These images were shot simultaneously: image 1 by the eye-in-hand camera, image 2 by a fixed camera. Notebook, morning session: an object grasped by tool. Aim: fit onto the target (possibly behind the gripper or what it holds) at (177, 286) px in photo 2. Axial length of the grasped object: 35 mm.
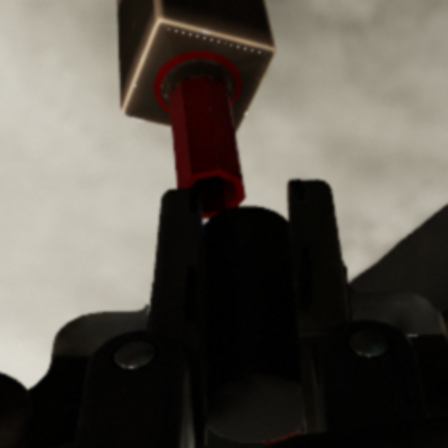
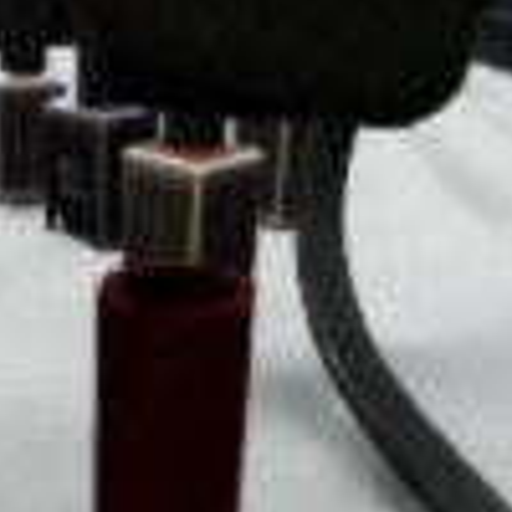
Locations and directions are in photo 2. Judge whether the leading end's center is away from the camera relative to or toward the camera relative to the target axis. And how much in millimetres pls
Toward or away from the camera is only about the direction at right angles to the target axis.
Toward, 5 mm

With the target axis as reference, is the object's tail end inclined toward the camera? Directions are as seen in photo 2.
No
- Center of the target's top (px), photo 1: (212, 195)
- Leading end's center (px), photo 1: (245, 240)
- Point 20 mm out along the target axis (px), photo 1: (222, 276)
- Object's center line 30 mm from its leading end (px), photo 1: (256, 383)
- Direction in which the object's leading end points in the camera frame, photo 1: [-0.07, -0.64, 0.76]
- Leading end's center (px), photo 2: (212, 100)
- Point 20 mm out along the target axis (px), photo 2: (187, 15)
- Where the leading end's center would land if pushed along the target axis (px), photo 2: (201, 313)
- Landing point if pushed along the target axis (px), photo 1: (236, 179)

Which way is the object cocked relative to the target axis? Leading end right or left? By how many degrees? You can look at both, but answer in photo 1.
Right, 3°

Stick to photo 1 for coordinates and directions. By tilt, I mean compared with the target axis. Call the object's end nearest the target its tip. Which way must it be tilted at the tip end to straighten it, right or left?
left

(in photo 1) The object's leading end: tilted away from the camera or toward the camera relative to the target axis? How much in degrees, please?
Away, 1°
